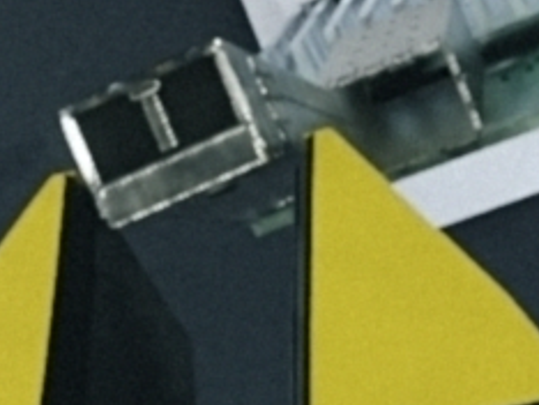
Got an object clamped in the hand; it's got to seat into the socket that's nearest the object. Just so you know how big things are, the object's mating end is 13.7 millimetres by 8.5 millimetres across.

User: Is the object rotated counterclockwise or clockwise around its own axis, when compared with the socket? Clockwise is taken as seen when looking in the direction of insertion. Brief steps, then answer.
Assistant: Across its leading end, its midline runs from [283, 123] to [316, 201]
Matched to the socket, that would run from [284, 123] to [314, 202]
So it's rolled about 3° counterclockwise
So: counterclockwise
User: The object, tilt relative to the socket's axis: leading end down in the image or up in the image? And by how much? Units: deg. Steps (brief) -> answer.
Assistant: Leading end at [299, 162]
50 mm back along its center line: [179, 131]
If it were straight, that would be at [240, 284]
The difference has a component of 145.8 px up in the image
At about 12.69 px/mm, that's 145.8 / 12.69 = 11.5 mm
Its rear end leans asin(11.5 / 50) = 13° that way, so its leading end points down in the image
So: 13° down
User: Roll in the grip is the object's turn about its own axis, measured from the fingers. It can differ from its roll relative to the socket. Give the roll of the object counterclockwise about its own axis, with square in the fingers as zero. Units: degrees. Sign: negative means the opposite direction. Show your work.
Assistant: Across its leading end, its midline runs from [283, 123] to [316, 201]
Square in the fingers, that would run from [290, 121] to [308, 204]
So it's rolled about 11° counterclockwise
So: 11
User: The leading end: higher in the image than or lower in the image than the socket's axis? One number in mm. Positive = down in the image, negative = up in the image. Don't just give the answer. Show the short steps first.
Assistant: Leading end at [299, 162], socket at [393, 117]
Gap along the axis ≈ 3.7 mm
Pushed straight in, it lands at [302, 155]
Its miss has a component of 41.6 px down in the image
Scale that way ≈ 9.83 px/mm
Offset = 41.6 / 9.83 = 4.2 mm
So: 4.2
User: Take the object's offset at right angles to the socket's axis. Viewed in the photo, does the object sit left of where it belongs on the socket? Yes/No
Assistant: Yes
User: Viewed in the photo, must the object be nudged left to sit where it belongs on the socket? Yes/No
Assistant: No
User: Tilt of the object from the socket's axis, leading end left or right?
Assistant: right
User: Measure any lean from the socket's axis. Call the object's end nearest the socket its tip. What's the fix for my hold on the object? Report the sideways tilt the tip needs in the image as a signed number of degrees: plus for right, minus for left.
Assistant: -6°
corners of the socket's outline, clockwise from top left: [309, 98], [441, 46], [477, 136], [346, 186]
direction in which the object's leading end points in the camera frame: [0.28, 0.02, 0.96]
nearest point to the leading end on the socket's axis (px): [391, 123]
